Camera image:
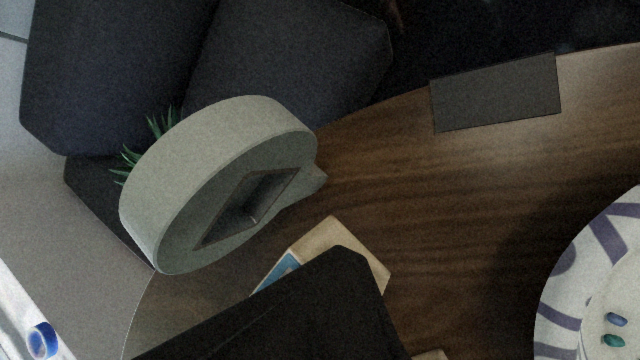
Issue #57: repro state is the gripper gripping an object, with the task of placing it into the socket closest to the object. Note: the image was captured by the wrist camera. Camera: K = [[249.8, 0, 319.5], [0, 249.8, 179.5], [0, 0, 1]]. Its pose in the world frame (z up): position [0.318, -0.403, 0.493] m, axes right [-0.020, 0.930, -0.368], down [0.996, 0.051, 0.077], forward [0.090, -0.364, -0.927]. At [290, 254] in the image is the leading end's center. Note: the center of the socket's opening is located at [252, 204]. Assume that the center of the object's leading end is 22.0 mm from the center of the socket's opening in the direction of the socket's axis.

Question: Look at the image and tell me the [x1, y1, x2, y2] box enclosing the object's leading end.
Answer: [242, 212, 331, 302]
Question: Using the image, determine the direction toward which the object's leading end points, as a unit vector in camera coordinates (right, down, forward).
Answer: [-0.71, -0.67, 0.21]
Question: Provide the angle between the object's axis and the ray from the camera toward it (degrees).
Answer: 85°
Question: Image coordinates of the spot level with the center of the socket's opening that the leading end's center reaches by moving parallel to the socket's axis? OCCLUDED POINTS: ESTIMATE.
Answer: [249, 210]
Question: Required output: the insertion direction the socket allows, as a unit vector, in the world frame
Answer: [-0.63, -0.78, 0.00]
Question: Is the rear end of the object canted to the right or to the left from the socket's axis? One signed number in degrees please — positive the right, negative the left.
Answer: 0
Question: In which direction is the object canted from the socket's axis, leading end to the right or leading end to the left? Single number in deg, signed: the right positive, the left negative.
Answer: 0
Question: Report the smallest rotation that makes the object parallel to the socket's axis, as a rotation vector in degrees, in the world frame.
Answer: [1, 0, 0]
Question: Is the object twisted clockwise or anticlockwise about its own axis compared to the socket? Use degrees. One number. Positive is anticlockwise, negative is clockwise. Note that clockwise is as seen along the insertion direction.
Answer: 10
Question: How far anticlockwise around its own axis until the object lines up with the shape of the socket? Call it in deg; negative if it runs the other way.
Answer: -10
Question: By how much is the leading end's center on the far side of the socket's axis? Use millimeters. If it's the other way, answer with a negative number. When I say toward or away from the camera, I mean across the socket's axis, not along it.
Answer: 2.0
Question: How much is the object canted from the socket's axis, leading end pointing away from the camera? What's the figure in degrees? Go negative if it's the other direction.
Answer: -1
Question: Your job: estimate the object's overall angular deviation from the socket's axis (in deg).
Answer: 1°
